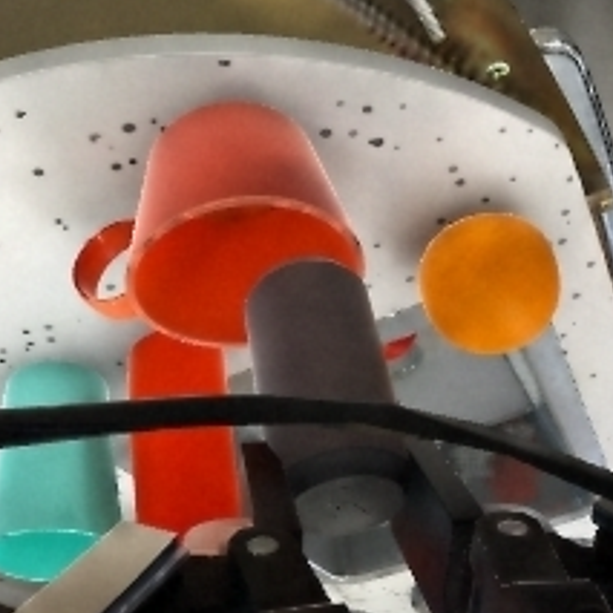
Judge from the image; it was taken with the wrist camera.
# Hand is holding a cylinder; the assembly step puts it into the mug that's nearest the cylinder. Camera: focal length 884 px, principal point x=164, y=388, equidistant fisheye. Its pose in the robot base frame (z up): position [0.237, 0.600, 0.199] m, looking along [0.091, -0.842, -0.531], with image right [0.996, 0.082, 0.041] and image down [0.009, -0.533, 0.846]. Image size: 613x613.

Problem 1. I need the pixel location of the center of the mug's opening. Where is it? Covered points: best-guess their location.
x=246, y=281

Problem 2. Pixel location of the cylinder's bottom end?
x=303, y=293

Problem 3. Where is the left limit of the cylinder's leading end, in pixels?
x=248, y=302

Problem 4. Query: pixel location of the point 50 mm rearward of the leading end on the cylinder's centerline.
x=342, y=488

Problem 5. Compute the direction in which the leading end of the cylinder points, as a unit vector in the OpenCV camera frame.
[-0.05, -0.79, 0.61]

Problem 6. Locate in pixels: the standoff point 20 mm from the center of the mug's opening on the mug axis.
x=254, y=349

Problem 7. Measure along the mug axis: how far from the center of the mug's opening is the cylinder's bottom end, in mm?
14.4 mm

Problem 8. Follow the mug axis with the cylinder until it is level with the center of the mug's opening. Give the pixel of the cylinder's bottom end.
x=295, y=245

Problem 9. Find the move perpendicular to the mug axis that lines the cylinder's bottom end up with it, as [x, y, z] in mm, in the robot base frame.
[-9.4, -13.8, 0.0]

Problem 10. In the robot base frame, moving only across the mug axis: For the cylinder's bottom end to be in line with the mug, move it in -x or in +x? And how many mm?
-x, 9.4 mm

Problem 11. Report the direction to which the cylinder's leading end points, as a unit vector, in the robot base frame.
[0.00, -0.10, -1.00]

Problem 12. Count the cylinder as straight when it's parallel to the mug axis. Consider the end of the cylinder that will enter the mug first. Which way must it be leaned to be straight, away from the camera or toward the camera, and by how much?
Toward the camera, 6°

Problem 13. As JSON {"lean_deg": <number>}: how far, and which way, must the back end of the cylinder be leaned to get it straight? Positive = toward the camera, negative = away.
{"lean_deg": -6}

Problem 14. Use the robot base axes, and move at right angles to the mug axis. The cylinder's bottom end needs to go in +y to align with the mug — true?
No

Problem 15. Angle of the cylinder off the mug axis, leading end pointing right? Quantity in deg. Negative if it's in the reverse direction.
-1

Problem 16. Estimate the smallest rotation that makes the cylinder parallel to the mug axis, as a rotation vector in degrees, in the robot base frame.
[6, 0, 0]

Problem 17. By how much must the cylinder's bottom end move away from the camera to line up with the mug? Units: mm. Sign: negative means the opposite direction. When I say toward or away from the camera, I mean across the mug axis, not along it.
10.8

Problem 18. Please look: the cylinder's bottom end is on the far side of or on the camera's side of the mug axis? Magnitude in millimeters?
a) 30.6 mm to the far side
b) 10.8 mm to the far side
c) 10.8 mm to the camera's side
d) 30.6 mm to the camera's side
c
